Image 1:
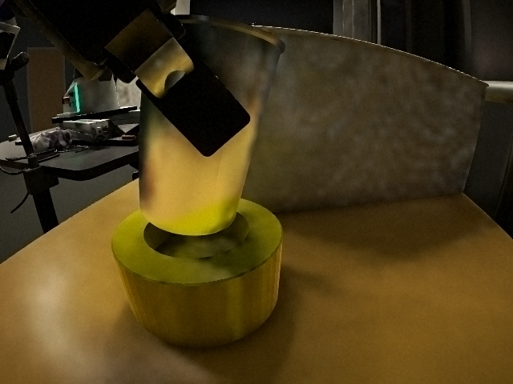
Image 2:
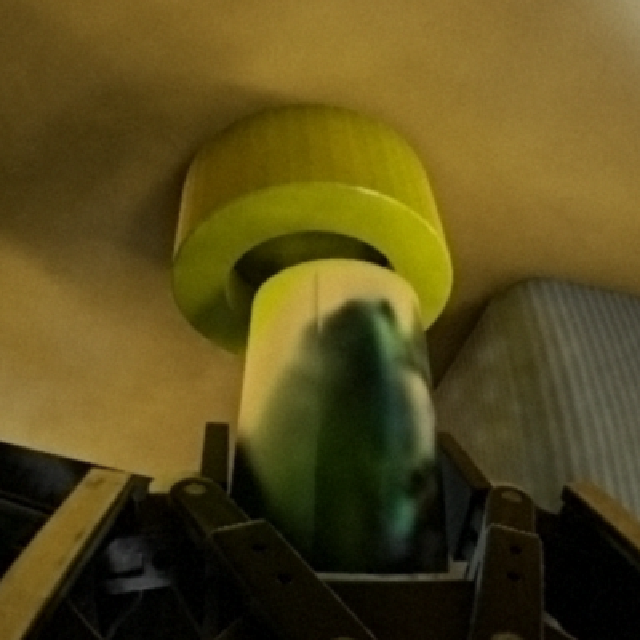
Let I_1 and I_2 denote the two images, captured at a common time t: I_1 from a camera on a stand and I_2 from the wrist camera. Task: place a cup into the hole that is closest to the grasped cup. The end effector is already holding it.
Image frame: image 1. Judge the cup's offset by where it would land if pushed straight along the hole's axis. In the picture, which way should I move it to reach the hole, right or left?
right
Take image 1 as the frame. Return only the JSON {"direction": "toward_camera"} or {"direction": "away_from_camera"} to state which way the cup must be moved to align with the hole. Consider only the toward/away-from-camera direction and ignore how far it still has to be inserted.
{"direction": "toward_camera"}
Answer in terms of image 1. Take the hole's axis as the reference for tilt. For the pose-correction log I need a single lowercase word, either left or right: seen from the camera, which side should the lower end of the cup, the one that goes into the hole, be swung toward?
right
